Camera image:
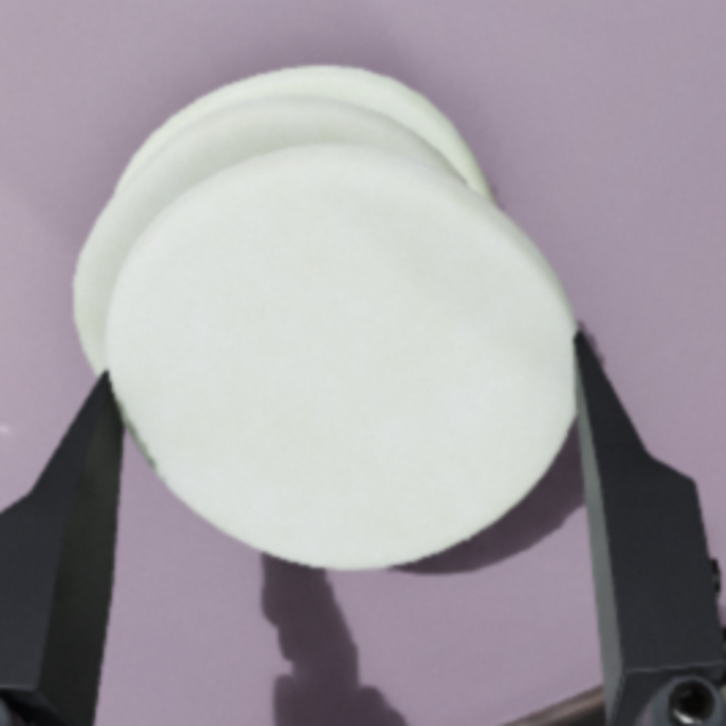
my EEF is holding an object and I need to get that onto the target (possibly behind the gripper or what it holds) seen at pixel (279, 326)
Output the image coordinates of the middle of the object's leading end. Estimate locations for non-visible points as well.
[342, 361]
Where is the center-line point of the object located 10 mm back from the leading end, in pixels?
[338, 393]
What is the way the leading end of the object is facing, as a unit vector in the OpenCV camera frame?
[0.11, -0.49, 0.86]
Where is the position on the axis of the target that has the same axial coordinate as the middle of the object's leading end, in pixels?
[271, 349]
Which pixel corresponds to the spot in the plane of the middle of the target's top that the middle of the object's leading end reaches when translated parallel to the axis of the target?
[348, 337]
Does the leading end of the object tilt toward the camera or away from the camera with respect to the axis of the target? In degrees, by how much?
1.5° toward
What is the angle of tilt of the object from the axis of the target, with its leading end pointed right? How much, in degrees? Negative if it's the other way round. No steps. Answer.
-3.0
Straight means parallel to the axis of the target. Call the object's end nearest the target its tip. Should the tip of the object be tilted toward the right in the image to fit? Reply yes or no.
yes
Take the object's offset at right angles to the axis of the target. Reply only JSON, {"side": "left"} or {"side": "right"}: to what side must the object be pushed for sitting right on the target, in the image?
{"side": "left"}
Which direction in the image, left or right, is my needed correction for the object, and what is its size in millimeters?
Left, 12 mm
